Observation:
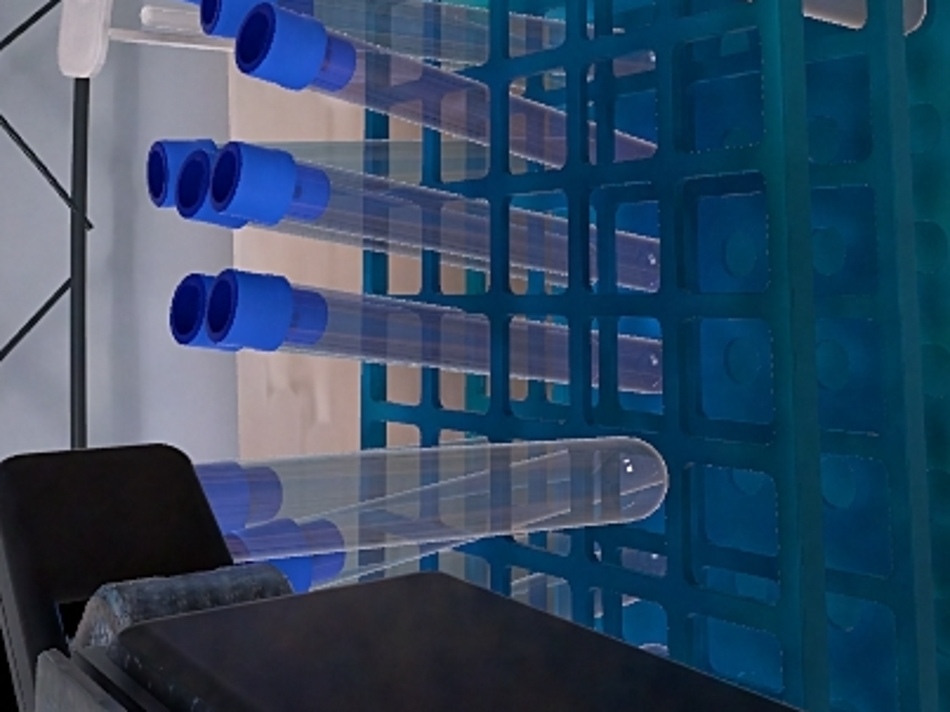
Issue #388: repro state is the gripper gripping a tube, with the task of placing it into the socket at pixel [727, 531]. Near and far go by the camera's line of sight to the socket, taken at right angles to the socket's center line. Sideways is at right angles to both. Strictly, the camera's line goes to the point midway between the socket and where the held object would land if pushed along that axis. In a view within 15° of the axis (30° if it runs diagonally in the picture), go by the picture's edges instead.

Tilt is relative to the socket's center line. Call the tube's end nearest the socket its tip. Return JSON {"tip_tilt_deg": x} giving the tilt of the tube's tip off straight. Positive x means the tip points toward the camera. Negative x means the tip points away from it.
{"tip_tilt_deg": 8}

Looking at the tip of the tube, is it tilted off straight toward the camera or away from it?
Toward

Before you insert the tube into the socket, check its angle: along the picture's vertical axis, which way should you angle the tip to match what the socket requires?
Up

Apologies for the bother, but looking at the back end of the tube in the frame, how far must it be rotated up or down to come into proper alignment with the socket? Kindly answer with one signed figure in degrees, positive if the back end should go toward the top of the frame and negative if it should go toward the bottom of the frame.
-3°

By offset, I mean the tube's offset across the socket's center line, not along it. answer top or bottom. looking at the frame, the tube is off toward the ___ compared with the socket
top

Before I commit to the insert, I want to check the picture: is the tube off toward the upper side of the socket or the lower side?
It's off toward the upper side in the picture.

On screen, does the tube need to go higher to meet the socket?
No
